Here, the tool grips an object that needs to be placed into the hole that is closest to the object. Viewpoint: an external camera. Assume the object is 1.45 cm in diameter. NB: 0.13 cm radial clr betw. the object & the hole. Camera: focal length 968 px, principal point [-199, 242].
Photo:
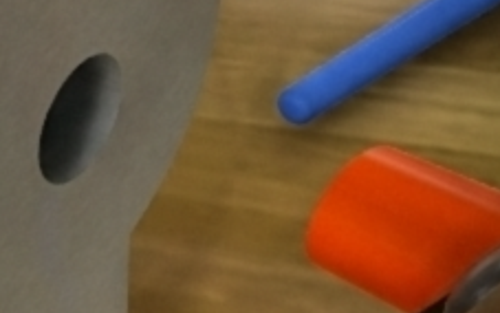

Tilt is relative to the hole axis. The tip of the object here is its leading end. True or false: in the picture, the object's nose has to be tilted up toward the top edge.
False
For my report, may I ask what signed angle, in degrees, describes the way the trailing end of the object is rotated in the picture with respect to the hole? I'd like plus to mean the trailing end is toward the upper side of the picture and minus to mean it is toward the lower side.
-4°
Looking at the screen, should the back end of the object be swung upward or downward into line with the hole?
upward
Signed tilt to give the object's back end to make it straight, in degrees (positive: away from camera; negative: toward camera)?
+12°
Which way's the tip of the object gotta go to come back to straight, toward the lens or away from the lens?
Toward
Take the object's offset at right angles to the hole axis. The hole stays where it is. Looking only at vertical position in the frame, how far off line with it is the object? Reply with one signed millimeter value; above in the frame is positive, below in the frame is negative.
+1.8 mm
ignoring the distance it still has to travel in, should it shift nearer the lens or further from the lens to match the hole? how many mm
nearer the lens, 5.0 mm
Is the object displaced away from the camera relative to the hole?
Yes
